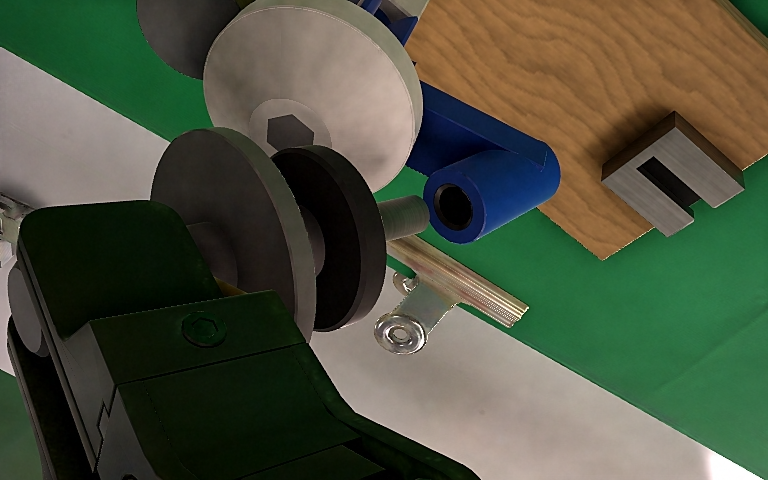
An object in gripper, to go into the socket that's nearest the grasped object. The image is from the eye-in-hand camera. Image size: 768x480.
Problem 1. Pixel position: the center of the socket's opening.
[452, 206]
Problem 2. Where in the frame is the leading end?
[418, 213]
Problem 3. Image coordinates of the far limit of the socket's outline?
[439, 213]
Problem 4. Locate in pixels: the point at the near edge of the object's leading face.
[430, 206]
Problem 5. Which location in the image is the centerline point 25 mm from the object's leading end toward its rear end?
[325, 236]
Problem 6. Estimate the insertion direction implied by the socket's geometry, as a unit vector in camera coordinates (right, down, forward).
[0.66, -0.35, 0.67]
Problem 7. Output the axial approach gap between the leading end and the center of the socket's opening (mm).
8
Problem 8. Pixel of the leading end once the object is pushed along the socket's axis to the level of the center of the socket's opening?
[440, 201]
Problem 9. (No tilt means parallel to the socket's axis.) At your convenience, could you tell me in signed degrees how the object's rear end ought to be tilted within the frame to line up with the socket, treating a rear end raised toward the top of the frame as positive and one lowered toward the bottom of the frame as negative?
-9°
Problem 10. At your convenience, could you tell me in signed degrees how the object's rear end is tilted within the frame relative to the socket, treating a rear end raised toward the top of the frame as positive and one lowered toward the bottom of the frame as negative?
+9°
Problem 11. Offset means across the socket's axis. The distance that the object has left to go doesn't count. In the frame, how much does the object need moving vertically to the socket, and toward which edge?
2 mm, toward the bottom edge
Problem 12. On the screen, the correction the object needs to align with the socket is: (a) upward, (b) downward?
(b) downward
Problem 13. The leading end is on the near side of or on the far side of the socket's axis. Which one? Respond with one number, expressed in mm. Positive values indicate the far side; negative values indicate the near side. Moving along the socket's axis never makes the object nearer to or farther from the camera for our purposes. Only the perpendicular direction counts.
+3
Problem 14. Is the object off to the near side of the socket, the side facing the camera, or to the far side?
far
